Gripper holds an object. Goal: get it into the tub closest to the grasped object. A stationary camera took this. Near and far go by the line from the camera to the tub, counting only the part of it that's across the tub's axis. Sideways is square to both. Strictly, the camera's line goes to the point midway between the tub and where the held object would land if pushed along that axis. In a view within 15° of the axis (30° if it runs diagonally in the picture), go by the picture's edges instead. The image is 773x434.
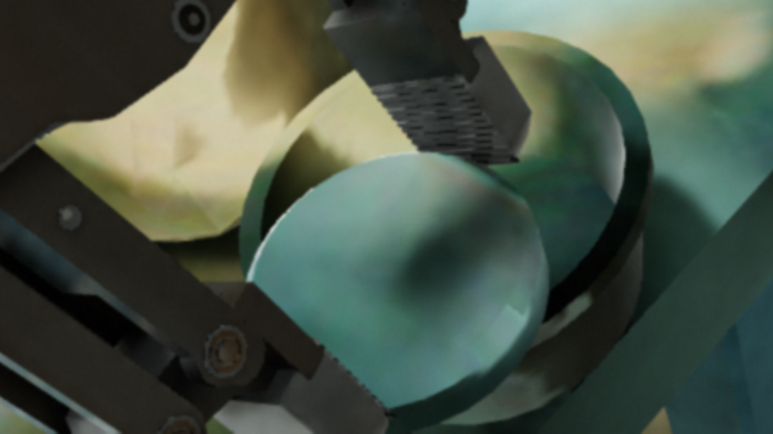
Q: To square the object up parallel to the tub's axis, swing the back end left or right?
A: left

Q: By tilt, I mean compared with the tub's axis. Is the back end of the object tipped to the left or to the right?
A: right
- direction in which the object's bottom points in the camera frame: [0.21, 0.66, 0.72]
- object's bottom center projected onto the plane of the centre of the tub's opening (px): x=415, y=317
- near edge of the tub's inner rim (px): x=516, y=314
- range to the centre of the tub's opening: 17.7 cm
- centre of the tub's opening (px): x=437, y=178

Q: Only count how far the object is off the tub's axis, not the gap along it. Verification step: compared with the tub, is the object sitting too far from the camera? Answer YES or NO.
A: NO

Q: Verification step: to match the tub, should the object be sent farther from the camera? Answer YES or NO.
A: YES

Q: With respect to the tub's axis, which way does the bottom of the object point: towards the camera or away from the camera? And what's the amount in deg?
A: away, 1°

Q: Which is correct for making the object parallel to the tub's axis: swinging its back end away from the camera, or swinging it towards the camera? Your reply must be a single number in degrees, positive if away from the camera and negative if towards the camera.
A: 1
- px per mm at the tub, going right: 5.9
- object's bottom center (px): x=406, y=303
